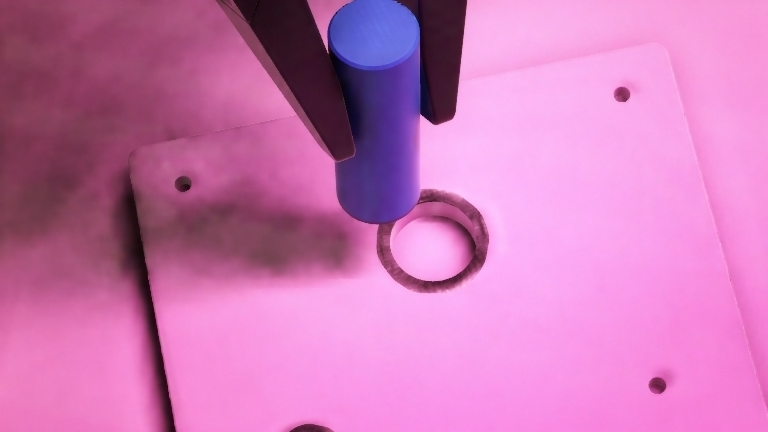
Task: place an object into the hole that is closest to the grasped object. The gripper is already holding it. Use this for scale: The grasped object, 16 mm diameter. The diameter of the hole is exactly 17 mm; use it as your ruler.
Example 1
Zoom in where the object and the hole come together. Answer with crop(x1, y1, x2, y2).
crop(170, 0, 560, 390)
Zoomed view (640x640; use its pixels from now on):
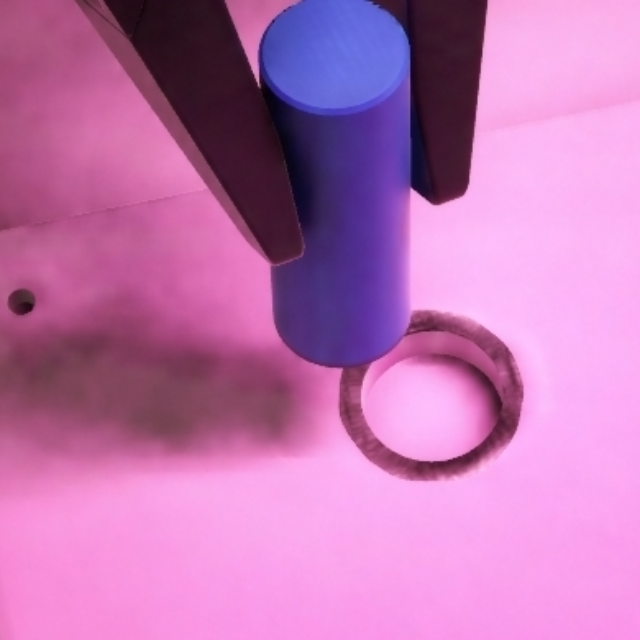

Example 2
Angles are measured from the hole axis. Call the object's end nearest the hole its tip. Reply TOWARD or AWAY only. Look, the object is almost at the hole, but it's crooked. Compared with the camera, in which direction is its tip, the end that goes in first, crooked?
TOWARD

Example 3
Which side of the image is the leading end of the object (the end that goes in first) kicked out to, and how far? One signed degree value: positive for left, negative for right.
2°

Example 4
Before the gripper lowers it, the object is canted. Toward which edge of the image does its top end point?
Right

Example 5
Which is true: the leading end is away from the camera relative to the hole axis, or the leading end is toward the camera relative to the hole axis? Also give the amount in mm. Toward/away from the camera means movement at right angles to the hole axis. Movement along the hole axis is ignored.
away, 3 mm

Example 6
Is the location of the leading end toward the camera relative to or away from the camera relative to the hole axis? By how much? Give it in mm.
away, 3 mm
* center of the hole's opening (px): (431, 394)
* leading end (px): (342, 312)
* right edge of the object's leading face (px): (411, 308)
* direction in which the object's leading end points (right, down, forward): [0.02, 0.55, 0.84]
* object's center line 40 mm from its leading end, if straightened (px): (325, 168)
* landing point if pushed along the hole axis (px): (349, 377)
